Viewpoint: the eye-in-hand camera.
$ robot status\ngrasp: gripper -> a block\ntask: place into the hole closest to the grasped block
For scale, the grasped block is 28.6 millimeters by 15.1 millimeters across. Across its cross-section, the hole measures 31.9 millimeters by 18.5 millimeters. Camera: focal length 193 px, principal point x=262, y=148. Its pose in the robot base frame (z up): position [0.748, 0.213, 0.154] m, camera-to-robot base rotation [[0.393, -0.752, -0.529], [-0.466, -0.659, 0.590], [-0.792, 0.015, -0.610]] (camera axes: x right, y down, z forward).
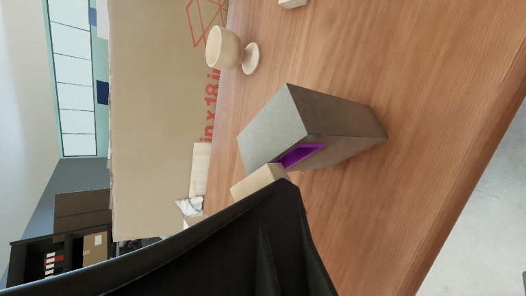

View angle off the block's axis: 77°
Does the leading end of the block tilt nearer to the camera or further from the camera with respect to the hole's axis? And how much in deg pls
2° nearer
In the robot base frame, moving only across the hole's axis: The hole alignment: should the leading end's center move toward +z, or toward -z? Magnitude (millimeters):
18.5 mm -z
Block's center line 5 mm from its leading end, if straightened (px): x=257, y=184
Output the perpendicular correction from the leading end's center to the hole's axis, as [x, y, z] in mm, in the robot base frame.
[9.6, -3.8, -18.5]
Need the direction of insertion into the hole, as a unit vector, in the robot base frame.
[0.37, 0.93, 0.00]
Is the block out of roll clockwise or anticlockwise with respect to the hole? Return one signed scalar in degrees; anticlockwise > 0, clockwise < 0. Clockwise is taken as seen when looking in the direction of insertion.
-16
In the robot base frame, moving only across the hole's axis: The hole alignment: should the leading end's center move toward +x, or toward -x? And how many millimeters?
9.6 mm +x
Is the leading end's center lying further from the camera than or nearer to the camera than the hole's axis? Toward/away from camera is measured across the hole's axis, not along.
Nearer
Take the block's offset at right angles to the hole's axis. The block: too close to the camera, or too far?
Too close
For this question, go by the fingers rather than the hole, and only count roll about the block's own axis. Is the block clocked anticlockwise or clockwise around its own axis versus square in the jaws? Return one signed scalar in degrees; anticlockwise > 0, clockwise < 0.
-6
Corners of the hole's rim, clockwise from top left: x=261, y=171, x=296, y=147, x=320, y=147, x=283, y=169
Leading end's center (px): x=255, y=175
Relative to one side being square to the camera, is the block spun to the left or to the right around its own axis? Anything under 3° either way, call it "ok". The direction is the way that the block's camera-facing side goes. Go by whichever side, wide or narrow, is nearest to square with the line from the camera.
Left
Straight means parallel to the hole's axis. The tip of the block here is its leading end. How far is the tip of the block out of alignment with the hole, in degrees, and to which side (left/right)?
8 degrees, left
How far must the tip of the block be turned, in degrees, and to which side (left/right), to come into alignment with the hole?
8 degrees, right
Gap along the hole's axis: 3.4 mm
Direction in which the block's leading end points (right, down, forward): [-0.42, -0.85, 0.32]
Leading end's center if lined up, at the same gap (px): x=291, y=165
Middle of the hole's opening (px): x=289, y=160
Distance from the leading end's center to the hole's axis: 21.2 mm
